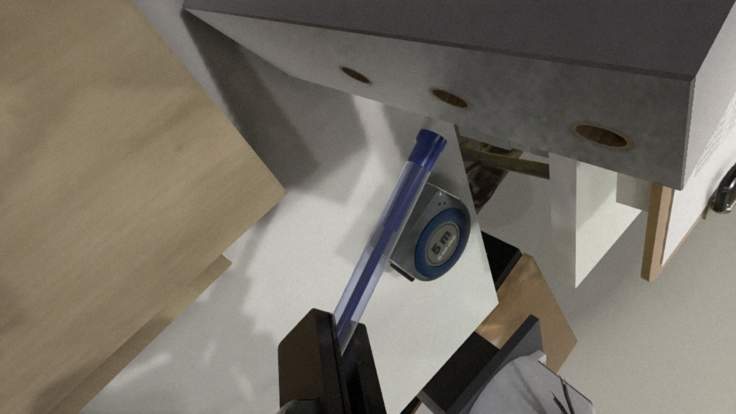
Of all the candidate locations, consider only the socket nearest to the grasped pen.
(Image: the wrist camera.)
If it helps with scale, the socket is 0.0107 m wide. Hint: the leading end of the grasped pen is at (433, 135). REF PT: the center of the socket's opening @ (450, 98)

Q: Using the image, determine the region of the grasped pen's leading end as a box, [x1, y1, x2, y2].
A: [419, 128, 447, 142]

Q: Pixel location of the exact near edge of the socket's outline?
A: (452, 94)

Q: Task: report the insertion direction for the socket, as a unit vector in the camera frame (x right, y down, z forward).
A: [0.43, -0.90, -0.08]

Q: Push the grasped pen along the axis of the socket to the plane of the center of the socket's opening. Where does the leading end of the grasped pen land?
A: (449, 103)

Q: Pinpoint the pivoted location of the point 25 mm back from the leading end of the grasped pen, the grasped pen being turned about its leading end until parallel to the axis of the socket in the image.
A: (396, 212)

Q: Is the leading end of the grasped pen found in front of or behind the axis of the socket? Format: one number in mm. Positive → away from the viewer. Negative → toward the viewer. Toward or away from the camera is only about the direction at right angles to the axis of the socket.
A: 4.7

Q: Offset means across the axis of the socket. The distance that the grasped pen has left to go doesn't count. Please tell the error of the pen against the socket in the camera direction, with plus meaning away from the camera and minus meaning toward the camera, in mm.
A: +4.7 mm

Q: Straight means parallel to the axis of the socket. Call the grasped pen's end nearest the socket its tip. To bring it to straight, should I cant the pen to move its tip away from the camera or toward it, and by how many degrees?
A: Tip toward the camera, 4.1°

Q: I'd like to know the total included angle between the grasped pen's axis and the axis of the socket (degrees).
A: 4.1
